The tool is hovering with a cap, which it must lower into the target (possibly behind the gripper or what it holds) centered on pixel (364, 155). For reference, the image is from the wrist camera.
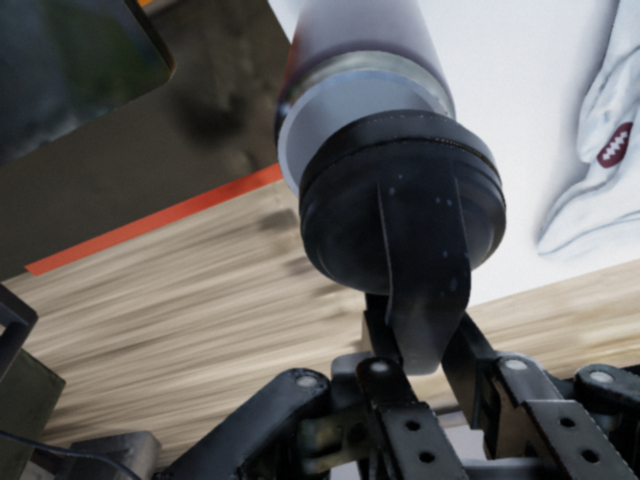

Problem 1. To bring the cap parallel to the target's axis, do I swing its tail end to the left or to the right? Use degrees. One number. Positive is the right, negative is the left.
-1
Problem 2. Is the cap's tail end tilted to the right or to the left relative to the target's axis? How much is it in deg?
Right, 1°
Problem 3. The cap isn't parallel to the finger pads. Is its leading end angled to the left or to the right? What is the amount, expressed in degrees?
0°
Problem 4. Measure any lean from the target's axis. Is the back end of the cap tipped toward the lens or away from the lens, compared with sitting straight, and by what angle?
Away from the lens, 14°
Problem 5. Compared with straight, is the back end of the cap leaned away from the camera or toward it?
Away from the camera
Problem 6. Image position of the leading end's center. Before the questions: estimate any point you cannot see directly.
x=394, y=177
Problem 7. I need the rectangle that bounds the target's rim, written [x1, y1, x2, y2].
[285, 78, 445, 218]
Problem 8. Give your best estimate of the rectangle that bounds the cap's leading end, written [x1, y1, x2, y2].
[309, 109, 481, 229]
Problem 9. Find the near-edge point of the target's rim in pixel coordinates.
x=356, y=78
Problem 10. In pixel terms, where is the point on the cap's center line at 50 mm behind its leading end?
x=408, y=282
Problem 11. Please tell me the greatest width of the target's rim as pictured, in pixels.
160 px
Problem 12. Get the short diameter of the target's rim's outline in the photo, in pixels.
139 px
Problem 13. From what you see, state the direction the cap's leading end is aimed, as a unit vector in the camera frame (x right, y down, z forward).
[-0.01, -0.80, 0.59]
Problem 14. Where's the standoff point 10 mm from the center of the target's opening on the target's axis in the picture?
x=365, y=167
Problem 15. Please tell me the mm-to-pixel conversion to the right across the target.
2.3
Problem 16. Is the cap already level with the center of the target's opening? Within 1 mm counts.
No
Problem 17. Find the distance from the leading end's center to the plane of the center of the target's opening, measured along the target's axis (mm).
20.6 mm
